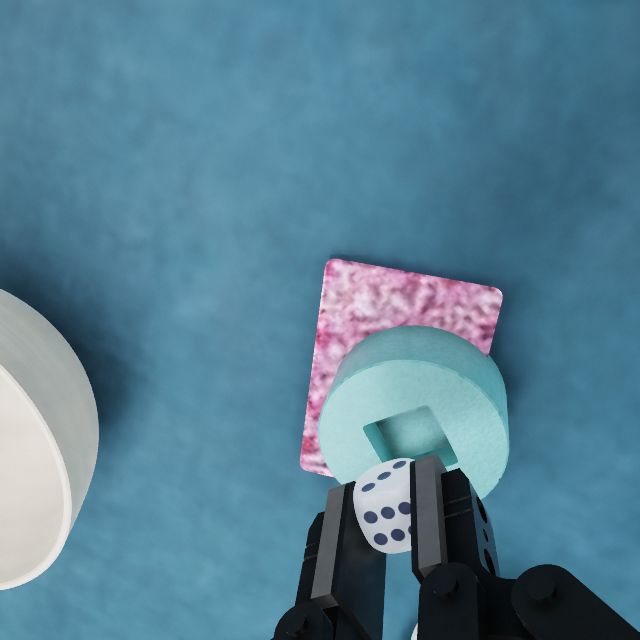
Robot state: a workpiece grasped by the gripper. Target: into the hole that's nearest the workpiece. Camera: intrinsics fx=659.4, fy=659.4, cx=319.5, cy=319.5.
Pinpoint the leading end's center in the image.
x=400, y=486
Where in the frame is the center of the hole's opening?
x=410, y=444
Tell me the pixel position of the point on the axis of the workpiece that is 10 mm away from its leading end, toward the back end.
x=396, y=506
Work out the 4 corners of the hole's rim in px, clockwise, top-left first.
x=360, y=426, x=428, y=403, x=460, y=462, x=393, y=482
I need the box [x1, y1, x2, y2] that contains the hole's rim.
[360, 403, 460, 482]
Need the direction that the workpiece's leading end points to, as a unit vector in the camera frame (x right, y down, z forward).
[0.20, -0.28, 0.94]
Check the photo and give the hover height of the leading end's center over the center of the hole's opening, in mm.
20
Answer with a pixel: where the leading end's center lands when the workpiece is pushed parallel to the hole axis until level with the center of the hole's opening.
x=407, y=443
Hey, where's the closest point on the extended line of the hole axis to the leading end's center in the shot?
x=403, y=487
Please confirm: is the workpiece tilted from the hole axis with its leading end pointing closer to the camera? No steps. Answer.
no
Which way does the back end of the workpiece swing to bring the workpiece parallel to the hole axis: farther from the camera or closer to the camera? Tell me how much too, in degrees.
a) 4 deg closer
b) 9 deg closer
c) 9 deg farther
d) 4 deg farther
c
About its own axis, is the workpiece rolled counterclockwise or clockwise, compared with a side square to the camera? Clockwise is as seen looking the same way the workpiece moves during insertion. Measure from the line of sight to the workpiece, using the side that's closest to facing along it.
counterclockwise
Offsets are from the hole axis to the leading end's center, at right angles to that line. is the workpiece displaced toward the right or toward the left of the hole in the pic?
toward the left
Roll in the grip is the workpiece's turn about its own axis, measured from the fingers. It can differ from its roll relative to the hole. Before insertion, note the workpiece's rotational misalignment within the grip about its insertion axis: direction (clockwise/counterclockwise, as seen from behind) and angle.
Clockwise, 2°
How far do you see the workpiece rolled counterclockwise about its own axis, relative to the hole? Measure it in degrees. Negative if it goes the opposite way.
-3
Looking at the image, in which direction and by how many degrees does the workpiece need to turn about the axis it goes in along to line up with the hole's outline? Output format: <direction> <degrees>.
counterclockwise 3
